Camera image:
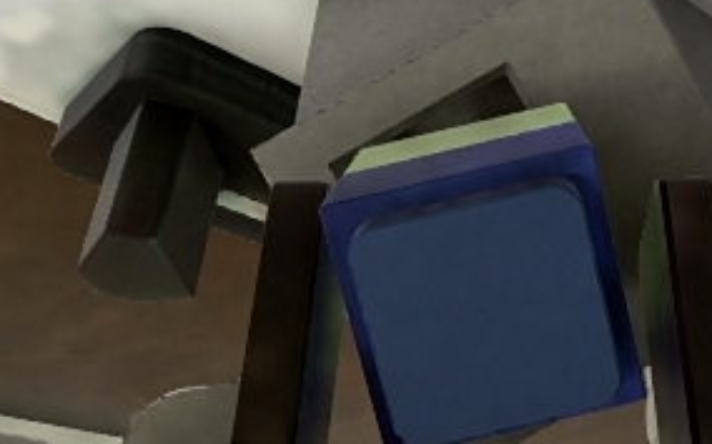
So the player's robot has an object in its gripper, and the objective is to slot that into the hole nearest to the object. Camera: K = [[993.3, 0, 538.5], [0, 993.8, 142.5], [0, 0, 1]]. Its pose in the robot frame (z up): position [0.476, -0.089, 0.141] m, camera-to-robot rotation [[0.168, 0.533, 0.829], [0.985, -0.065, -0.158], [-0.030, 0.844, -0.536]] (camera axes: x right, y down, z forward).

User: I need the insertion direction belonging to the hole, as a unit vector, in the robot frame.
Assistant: [0.83, -0.21, -0.52]

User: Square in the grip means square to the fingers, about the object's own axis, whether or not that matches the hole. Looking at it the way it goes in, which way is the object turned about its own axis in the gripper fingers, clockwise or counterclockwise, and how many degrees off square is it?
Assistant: 13° counterclockwise

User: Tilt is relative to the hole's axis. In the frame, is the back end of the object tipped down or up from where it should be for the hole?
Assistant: down

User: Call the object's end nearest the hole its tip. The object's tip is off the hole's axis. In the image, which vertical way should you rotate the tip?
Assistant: Down

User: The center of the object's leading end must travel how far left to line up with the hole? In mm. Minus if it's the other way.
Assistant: +2.6

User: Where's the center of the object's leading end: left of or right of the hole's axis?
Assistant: right

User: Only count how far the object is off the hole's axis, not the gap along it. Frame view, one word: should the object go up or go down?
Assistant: up

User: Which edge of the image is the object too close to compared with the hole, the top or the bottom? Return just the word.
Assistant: bottom

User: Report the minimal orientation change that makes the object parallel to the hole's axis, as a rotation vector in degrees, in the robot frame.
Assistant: [-2, -10, 1]

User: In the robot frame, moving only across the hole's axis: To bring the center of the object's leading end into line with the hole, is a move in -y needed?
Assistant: yes

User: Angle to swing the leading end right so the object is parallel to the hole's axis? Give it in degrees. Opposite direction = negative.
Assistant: 0

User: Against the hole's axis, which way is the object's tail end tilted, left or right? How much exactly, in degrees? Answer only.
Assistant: 0 degrees

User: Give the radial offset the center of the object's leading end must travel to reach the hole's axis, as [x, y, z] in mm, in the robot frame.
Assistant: [-2.2, -2.3, -2.6]

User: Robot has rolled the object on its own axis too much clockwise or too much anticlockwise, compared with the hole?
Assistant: clockwise

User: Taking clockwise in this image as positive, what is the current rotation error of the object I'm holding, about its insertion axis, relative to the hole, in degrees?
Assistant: +17°
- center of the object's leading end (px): [486, 224]
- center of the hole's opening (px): [470, 202]
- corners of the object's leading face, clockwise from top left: [359, 149], [564, 101], [608, 297], [410, 344]
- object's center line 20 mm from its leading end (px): [486, 261]
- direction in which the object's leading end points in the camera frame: [-0.05, -0.17, 0.98]
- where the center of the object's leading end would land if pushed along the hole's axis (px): [486, 222]
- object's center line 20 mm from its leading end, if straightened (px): [486, 233]
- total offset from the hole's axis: 4.1 mm
